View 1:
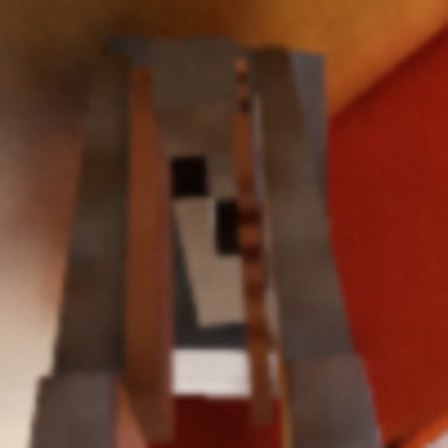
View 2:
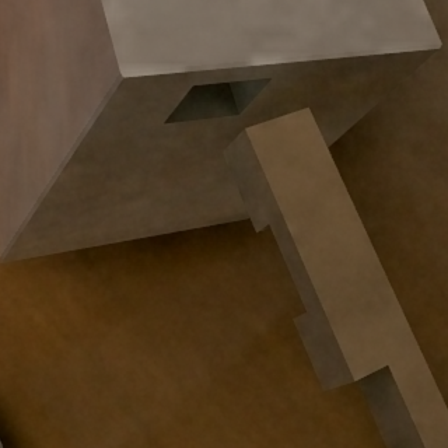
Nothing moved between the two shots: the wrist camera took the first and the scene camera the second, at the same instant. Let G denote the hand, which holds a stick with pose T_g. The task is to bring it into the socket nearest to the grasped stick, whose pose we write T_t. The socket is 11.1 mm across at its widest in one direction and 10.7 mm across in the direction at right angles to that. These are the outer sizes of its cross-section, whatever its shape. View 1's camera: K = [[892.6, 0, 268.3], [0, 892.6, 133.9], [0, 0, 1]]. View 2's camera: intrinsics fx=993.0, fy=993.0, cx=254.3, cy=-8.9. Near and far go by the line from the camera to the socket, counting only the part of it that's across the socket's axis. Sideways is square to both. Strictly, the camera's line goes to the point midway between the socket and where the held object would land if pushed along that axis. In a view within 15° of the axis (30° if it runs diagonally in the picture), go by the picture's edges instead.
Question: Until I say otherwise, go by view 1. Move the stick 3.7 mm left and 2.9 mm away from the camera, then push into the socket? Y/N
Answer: No. That move goes the wrong way. Tilt the stick's rear end 9° right, pivoting on its leading end. Roll it 6° clockwise, as seen from its rear end. Shift the stick 3.7 mm right and 2.9 mm away from the camera. Then guide it straight in.
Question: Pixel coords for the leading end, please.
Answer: [224, 299]
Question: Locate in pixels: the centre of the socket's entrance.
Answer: [246, 301]
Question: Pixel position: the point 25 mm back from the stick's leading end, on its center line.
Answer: [217, 244]
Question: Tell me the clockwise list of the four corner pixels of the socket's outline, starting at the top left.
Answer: [217, 271], [275, 274], [275, 331], [215, 328]
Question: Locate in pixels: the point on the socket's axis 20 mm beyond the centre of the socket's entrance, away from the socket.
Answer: [261, 268]
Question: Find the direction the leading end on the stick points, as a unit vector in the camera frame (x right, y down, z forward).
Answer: [0.00, 0.50, 0.87]
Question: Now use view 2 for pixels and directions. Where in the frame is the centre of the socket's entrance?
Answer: [217, 101]
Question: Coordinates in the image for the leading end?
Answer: [265, 129]
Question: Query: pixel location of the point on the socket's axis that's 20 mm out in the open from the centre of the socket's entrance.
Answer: [264, 253]
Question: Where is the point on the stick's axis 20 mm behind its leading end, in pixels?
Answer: [332, 282]
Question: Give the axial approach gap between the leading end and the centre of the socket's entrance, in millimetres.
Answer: 5.2
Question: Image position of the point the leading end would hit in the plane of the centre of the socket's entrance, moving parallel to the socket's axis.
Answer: [252, 92]
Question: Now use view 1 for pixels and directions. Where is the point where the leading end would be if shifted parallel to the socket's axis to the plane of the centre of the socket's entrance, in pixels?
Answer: [221, 307]
